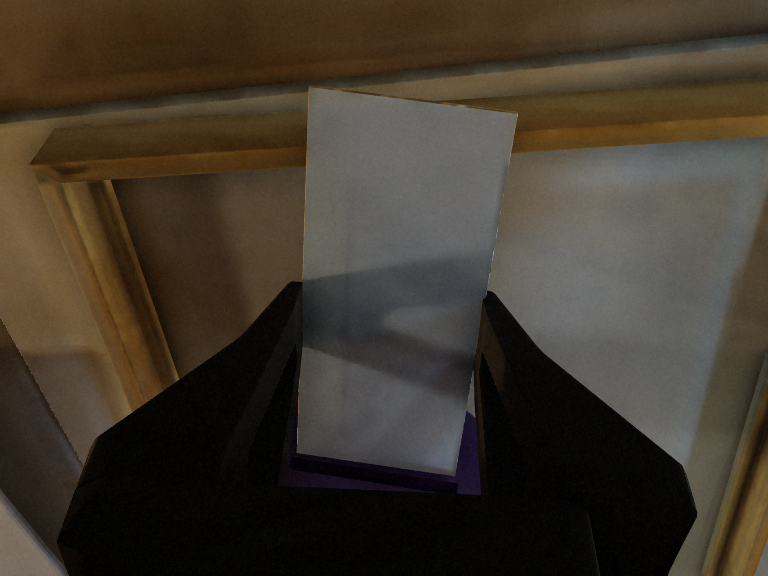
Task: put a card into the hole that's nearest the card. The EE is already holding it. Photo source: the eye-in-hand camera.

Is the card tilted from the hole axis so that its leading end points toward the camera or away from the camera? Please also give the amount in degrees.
Toward, 8°

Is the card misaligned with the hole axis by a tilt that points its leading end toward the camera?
Yes

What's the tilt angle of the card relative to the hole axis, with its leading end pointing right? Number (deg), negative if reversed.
-1

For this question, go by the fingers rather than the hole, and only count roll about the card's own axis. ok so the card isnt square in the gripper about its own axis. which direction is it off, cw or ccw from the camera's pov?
cw

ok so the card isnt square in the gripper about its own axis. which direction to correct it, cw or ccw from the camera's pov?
ccw

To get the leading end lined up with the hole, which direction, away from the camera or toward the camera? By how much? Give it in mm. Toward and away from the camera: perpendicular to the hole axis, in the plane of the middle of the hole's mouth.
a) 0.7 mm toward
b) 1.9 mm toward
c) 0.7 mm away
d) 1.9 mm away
b

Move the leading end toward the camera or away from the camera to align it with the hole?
Toward

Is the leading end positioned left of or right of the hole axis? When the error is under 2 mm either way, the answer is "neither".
neither
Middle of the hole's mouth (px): (372, 476)
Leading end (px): (375, 464)
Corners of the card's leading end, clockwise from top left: (297, 450), (454, 475), (454, 478), (296, 453)
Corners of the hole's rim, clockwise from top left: (290, 456), (458, 483), (457, 496), (287, 468)
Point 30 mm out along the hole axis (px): (380, 395)
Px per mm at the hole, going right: 3.9
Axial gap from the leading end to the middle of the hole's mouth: 2.4 mm
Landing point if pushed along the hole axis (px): (374, 470)
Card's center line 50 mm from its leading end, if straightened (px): (388, 317)
